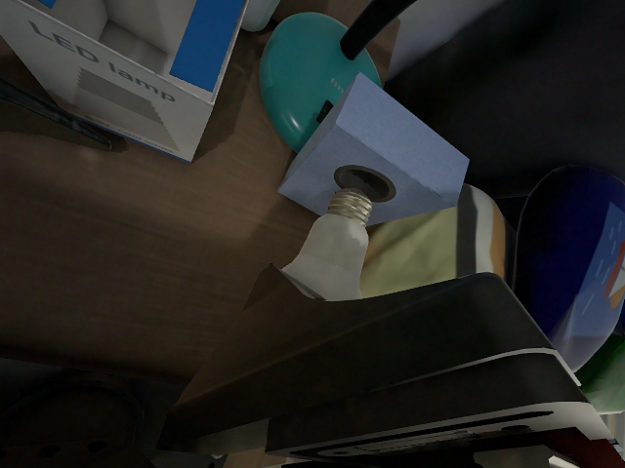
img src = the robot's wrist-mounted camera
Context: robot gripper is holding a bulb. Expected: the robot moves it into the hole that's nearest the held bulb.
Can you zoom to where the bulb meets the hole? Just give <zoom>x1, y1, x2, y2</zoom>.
<zoom>260, 170, 460, 370</zoom>
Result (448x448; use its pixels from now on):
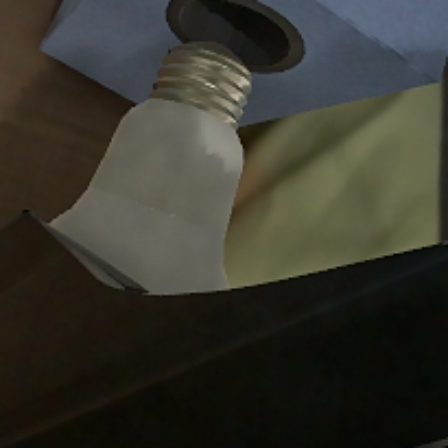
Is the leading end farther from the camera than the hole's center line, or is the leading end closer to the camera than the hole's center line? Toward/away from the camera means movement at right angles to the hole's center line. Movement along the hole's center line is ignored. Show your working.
Leading end at (216, 48), hole at (232, 35)
Gap along the axis ≈ 1.0 mm
Pushed straight in, it lands at (217, 44)
Its miss has a component of 14.1 px farther from the camera
Scale that way ≈ 1.79 px/mm
Offset = 14.1 / 1.79 = 7.9 mm
So: farther
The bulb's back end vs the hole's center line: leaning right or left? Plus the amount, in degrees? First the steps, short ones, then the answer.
Leading end at (216, 48)
50 mm back along its center line: (153, 216)
If it were straight, that would be at (148, 212)
The difference has a component of 6.1 px right
At about 3.84 px/mm, that's 6.1 / 3.84 = 1.6 mm
Its back end leans asin(1.6 / 50) = 2° that way, so its leading end points left
So: 2 degrees right
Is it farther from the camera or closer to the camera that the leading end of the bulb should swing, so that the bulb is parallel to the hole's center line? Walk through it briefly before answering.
If it were straight, the bulb would be seen about 63° from end-on
It's seen about 69° from end-on
Its back end leans 69 - 63 = 6° farther from the camera, so its leading end points closer to the camera
So: farther
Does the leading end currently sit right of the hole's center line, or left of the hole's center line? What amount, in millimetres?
2.8 mm left
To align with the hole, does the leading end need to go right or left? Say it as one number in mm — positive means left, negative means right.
-2.8
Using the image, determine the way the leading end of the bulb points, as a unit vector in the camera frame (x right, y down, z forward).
[0.36, -0.92, 0.14]
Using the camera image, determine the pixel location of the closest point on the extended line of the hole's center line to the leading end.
(231, 38)
